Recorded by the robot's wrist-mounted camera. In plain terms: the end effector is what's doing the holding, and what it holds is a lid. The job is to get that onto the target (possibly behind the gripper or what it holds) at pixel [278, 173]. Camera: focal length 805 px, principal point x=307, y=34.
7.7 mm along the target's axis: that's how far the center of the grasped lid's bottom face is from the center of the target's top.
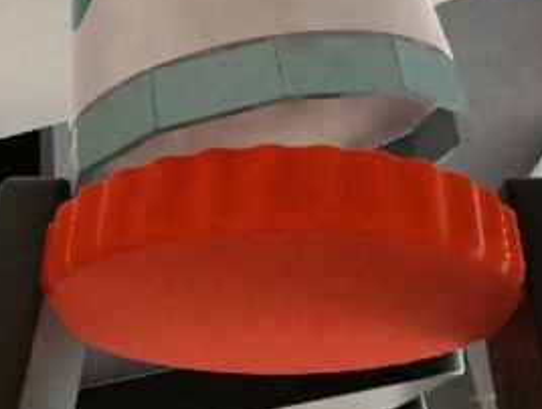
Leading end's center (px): x=285, y=248
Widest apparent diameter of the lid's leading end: 469 px
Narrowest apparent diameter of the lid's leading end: 176 px
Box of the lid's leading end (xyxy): [48, 139, 517, 316]
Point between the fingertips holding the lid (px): x=283, y=199
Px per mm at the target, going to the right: 8.8
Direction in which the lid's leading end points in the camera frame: [-0.02, -0.81, 0.58]
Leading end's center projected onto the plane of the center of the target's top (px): x=274, y=182
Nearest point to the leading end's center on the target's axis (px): x=290, y=240
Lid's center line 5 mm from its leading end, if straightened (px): x=293, y=293

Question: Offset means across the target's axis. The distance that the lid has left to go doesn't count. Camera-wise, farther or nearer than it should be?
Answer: Farther

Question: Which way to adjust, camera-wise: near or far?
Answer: Near.

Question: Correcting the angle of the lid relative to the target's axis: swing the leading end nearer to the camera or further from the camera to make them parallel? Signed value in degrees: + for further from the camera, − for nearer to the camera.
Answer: -10

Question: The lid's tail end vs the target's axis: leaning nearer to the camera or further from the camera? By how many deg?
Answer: 10 deg nearer

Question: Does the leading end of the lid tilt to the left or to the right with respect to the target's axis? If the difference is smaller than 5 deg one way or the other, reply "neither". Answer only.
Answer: Right

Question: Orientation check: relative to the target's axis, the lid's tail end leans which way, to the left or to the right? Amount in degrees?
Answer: 10 deg left
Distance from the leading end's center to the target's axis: 3.6 mm
